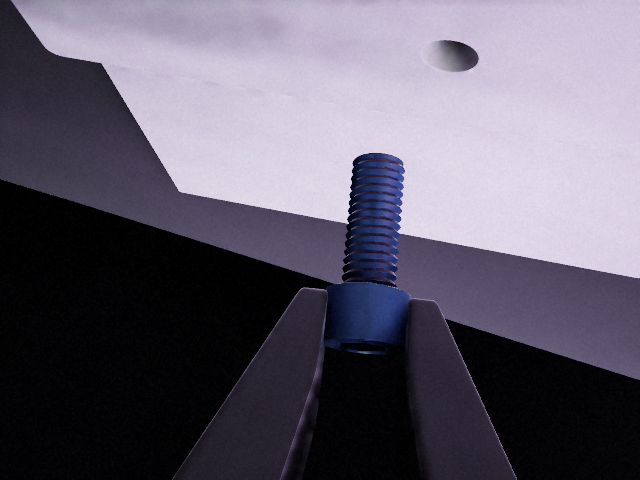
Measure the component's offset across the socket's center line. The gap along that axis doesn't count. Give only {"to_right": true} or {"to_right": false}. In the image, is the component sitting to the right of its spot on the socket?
{"to_right": false}
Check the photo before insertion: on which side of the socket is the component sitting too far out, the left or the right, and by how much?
The left, 8 mm
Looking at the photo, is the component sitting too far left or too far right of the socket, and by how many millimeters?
Too far left, 8 mm
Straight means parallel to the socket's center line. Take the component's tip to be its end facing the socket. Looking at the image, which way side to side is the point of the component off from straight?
Left
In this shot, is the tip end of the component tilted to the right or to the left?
It's tilted to the left.
